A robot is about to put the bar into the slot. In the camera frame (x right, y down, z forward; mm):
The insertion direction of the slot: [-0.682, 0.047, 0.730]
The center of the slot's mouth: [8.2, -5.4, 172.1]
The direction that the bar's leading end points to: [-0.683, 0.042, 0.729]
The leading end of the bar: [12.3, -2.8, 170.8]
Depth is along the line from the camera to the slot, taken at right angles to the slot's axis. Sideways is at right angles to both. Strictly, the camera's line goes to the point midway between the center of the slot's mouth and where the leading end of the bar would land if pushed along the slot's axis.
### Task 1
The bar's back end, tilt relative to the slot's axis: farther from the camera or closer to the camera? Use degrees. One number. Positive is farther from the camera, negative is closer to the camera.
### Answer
0

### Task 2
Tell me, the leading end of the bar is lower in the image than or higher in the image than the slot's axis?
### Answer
lower

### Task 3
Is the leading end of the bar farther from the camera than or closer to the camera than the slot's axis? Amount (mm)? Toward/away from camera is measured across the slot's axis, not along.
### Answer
farther, 1.9 mm

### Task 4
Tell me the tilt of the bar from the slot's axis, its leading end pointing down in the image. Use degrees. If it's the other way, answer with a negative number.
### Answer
0
